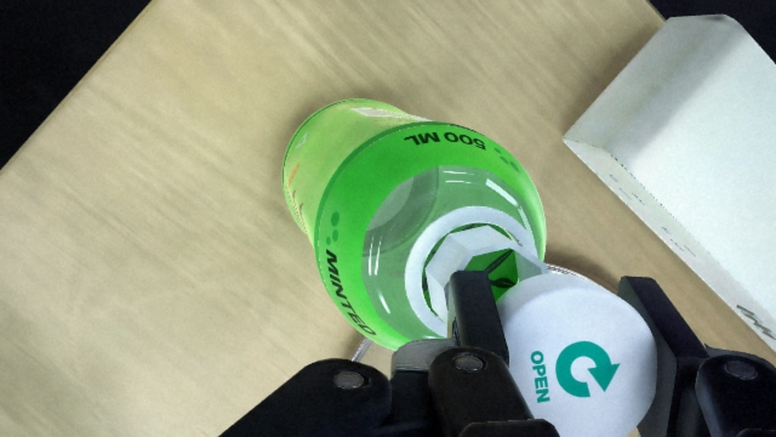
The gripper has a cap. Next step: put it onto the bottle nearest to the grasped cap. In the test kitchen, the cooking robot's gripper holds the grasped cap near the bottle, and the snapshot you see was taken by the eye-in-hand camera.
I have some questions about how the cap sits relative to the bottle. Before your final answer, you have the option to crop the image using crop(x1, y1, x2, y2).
crop(370, 107, 700, 437)
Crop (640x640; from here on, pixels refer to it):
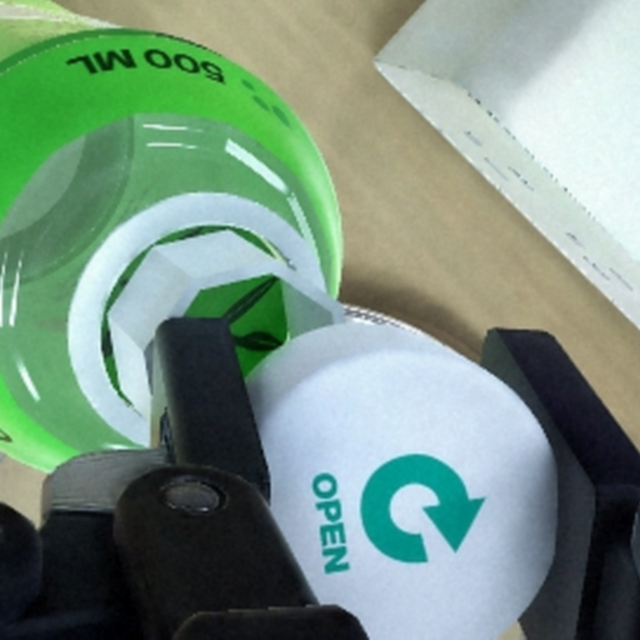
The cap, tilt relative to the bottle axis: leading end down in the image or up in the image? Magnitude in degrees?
Down, 9°
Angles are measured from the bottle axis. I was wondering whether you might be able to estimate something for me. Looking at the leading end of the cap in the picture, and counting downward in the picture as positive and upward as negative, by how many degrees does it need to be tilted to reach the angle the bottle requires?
-9°
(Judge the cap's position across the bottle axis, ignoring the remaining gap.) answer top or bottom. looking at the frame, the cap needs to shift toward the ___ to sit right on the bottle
top
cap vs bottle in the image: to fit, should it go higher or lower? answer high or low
high
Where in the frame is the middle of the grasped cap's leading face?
(358, 466)
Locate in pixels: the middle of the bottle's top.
(251, 369)
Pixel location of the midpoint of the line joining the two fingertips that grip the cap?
(346, 403)
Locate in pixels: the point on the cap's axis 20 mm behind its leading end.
(401, 508)
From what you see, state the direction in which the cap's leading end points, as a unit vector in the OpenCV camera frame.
[0.01, -0.03, 1.00]
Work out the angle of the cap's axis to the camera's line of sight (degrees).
15°
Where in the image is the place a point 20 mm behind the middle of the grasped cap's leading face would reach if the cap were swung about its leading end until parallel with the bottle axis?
(443, 539)
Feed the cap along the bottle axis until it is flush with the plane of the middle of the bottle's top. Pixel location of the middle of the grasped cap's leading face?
(310, 425)
